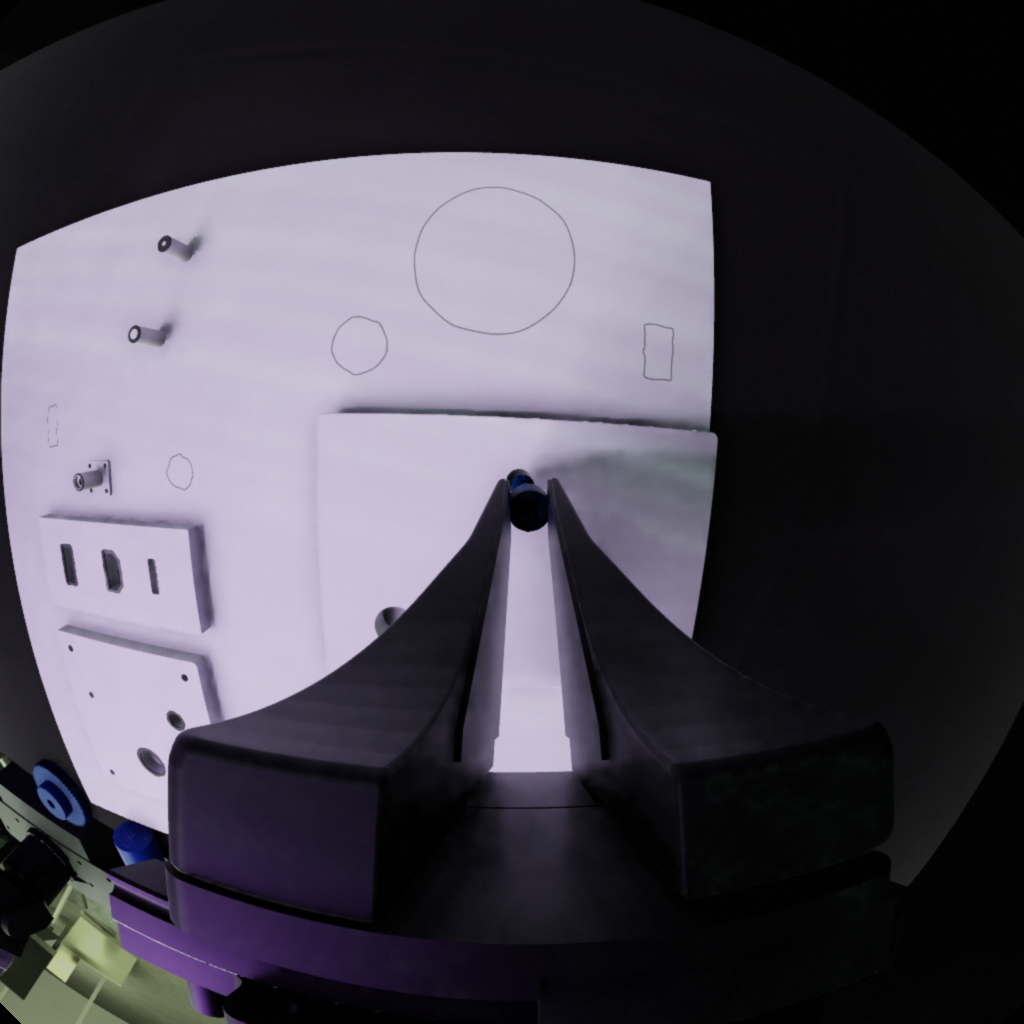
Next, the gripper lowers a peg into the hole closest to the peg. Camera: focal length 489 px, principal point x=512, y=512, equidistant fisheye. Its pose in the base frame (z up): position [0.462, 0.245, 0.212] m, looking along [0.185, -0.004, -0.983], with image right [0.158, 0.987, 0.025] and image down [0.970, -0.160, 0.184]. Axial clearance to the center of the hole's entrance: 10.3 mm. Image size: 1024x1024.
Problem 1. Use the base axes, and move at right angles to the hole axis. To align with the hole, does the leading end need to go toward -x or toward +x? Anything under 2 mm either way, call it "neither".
neither

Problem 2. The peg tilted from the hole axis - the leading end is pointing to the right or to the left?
left

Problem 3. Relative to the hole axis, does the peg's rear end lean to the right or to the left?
right

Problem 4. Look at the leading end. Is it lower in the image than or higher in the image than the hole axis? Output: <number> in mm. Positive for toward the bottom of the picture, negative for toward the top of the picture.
0.1

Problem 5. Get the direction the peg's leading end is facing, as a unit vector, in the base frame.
[-0.14, -0.01, -0.99]

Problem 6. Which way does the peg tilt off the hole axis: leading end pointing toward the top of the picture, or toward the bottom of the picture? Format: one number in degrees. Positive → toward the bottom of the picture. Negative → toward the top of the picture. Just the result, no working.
-8

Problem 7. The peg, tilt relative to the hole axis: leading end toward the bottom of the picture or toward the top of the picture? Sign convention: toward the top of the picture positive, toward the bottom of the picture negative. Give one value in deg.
8

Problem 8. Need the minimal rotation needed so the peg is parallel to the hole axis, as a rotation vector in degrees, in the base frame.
[0, -8, 0]

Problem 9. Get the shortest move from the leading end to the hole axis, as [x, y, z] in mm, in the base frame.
[-0.2, -0.7, 0.0]

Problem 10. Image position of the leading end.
x=522, y=485

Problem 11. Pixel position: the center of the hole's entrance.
x=519, y=481

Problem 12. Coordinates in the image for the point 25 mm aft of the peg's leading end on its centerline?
x=528, y=508

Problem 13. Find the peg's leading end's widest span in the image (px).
24 px

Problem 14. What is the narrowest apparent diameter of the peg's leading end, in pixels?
22 px

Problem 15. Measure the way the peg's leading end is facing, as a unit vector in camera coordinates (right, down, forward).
[-0.05, -0.31, 0.95]

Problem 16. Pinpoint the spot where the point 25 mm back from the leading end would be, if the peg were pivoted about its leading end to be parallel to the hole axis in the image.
x=526, y=497

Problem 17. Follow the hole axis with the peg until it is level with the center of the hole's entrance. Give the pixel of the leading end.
x=521, y=481

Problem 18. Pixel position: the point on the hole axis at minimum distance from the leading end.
x=520, y=485

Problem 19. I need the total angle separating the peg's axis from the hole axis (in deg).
8°
